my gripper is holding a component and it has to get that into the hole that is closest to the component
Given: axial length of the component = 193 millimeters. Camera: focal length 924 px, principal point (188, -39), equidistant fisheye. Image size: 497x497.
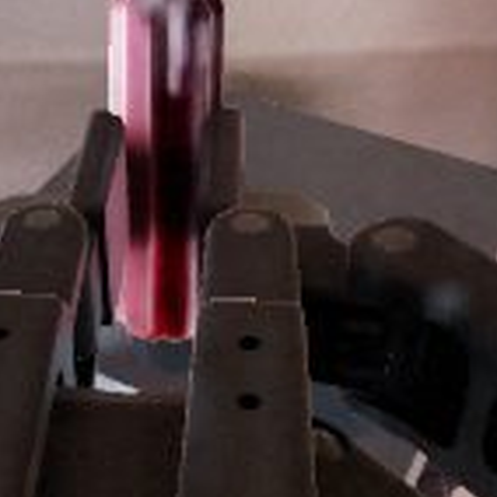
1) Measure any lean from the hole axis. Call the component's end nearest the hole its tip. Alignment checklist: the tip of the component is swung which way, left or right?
left
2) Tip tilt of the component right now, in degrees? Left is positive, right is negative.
+3°
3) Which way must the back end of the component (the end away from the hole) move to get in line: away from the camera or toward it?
Toward it
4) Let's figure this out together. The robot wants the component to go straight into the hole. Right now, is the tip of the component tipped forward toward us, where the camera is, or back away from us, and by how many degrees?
Forward toward us, 19 degrees.
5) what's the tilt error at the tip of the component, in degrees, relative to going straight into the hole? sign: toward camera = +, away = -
+19°
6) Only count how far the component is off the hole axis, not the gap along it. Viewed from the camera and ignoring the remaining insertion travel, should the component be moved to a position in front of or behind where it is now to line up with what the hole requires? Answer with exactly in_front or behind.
behind
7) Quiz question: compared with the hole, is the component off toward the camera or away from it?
Toward it
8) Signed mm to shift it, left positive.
-3 mm
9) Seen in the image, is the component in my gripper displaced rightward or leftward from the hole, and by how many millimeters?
Leftward, 3 mm
